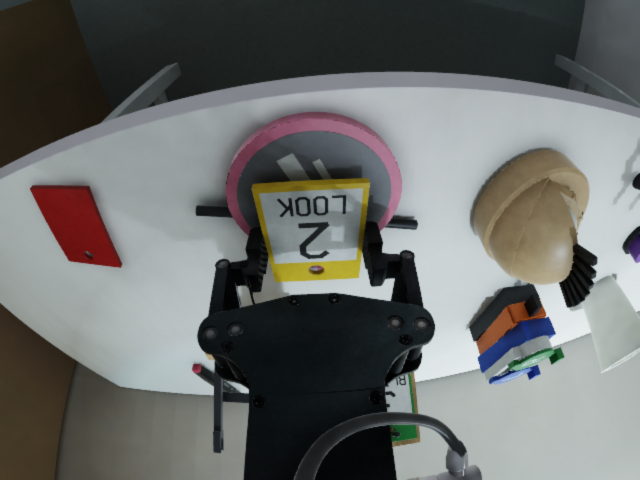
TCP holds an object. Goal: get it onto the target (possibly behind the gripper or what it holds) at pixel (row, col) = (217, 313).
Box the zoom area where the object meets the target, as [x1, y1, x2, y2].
[120, 80, 440, 400]
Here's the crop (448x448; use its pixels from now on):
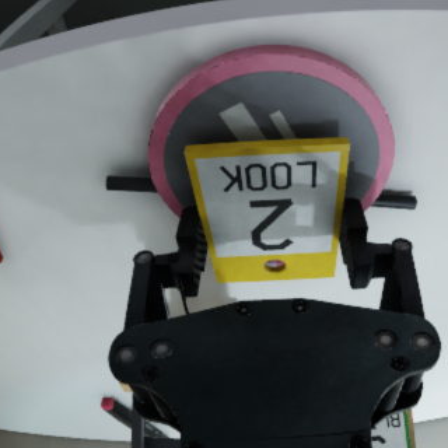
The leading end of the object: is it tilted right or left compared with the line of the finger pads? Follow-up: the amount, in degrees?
Unclear from this view: probably between 12° left and 21° right. A closer look or another angle would help.
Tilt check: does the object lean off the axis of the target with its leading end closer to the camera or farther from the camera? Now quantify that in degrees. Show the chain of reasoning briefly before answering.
If it were straight, the object would be seen about 47° from end-on
It's seen about 48° from end-on
Its back end leans 48 - 47 = 1° farther from the camera, so its leading end points closer to the camera
=> Closer, 1°
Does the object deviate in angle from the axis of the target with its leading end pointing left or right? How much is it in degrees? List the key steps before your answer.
Leading end at (271, 218)
10 mm back along its center line: (272, 237)
If it were straight, that would be at (272, 237)
The difference has a component of 0.5 px left
At about 2.66 px/mm, that's 0.5 / 2.66 = 0.2 mm
Its back end leans asin(0.2 / 10) = 1° that way, so its leading end points right
=> Right, 1°
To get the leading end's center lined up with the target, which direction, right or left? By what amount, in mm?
Right, 0.3 mm
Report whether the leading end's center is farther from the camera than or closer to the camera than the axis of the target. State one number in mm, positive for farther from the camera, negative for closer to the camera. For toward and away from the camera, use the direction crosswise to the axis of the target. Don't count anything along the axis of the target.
+6.1
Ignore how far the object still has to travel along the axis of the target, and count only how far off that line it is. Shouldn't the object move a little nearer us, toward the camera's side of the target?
Yes
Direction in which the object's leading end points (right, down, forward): [-0.04, -0.75, 0.66]
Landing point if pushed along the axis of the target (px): (270, 203)
